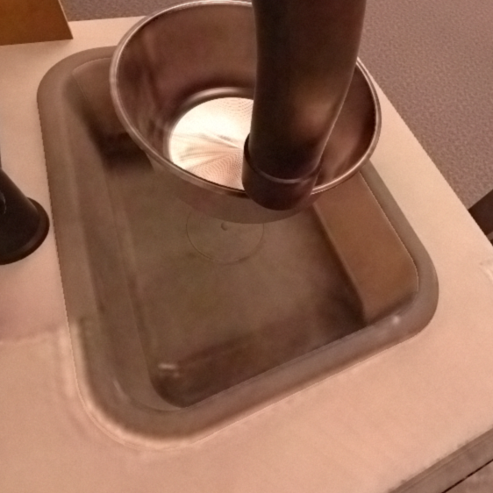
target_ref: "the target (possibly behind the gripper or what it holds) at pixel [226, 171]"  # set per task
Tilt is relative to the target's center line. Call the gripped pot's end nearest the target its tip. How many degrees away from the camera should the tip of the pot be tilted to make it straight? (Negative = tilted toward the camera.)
-2°
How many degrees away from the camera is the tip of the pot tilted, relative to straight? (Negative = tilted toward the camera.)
2°
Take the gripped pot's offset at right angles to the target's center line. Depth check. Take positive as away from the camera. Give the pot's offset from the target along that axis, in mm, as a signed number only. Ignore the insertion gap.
+8.5
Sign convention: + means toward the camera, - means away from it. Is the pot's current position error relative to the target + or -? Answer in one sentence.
The error is -.
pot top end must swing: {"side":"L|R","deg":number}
{"side":"L","deg":4}
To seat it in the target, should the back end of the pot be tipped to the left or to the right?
left
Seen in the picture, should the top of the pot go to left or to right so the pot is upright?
left
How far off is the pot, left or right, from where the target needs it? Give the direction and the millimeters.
9.0 mm right
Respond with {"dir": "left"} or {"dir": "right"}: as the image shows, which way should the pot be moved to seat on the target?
{"dir": "left"}
